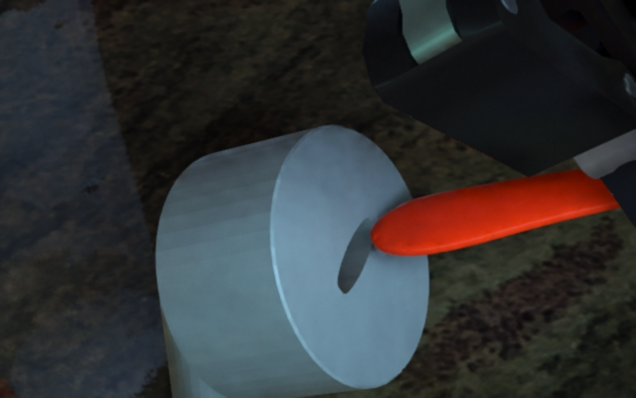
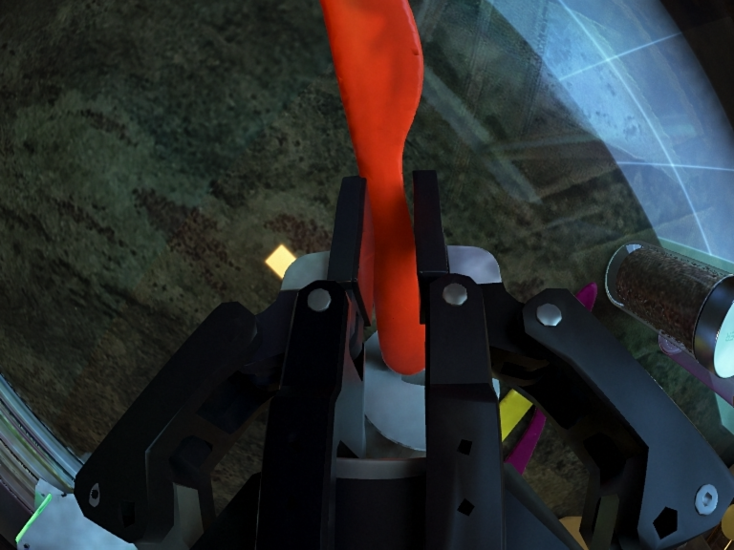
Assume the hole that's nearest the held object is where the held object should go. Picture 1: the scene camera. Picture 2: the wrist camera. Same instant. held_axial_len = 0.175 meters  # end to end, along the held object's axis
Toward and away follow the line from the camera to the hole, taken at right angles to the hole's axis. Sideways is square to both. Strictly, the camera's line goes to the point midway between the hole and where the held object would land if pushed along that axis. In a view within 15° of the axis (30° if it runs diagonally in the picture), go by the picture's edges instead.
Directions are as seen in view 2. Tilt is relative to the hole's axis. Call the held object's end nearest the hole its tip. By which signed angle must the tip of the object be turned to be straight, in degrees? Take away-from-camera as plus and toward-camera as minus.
+5°
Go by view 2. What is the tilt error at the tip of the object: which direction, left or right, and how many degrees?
Right, 17°
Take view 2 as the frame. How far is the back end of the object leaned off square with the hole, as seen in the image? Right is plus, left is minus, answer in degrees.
-17°
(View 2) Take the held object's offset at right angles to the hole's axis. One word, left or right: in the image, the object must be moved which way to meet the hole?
right
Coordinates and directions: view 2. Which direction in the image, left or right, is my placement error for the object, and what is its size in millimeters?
Left, 7.9 mm
